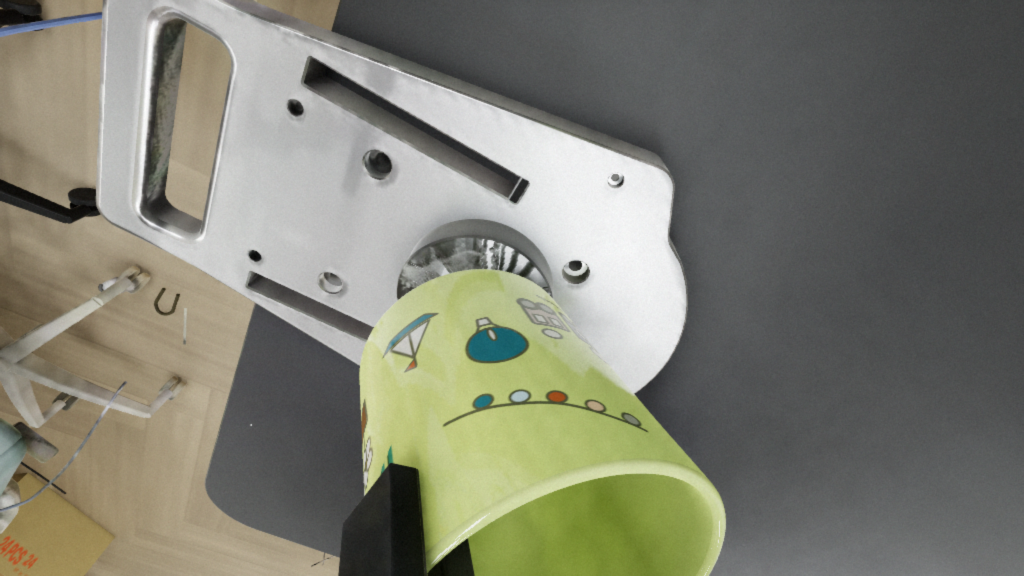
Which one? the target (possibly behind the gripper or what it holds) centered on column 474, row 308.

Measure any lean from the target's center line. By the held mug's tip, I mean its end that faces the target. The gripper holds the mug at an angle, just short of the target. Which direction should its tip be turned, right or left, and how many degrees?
Right, 21 degrees
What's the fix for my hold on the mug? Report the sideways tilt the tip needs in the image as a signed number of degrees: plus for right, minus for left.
21°
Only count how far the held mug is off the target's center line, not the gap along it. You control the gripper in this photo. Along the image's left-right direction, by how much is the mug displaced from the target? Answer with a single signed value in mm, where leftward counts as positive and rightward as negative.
-3.3 mm
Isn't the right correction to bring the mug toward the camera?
Yes
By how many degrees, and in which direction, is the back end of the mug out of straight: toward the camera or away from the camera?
11°, toward the camera
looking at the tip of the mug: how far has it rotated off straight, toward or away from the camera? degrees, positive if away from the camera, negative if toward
+11°
